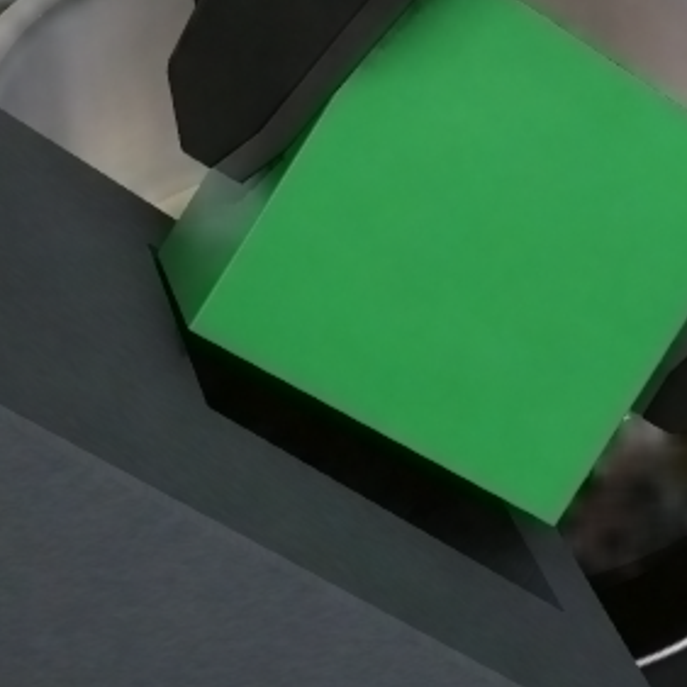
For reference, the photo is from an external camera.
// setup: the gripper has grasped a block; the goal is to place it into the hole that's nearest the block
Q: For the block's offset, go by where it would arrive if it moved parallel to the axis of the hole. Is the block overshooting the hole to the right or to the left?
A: left
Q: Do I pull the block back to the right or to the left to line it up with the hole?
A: right
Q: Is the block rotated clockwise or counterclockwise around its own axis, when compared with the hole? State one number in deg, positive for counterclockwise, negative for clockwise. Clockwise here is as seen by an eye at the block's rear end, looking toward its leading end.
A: -10
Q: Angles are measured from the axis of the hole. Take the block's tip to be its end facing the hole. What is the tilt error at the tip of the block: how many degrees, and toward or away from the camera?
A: 5° toward the camera
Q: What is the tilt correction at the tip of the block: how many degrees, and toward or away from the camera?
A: 5° away from the camera
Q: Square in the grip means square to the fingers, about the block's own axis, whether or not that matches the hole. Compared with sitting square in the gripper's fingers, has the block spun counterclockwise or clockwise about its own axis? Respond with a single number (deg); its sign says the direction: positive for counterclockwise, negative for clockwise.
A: -2
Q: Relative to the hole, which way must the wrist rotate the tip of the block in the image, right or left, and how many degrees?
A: Left, 8 degrees
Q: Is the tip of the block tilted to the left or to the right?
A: The tip is tilted to the right.
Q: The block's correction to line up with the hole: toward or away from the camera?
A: Away
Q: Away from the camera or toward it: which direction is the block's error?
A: Toward the camera.
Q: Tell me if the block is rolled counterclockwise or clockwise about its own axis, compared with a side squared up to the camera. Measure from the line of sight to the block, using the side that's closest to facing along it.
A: counterclockwise
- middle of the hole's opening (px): (354, 426)
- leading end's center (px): (350, 388)
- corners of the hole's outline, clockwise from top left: (146, 241), (468, 441), (565, 613), (207, 406)
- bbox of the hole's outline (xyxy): [146, 241, 565, 613]
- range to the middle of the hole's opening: 19.3 cm
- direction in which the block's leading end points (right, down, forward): [-0.54, 0.84, 0.06]
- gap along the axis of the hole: 4 mm
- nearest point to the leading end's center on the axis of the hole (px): (380, 396)
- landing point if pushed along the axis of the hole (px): (324, 418)
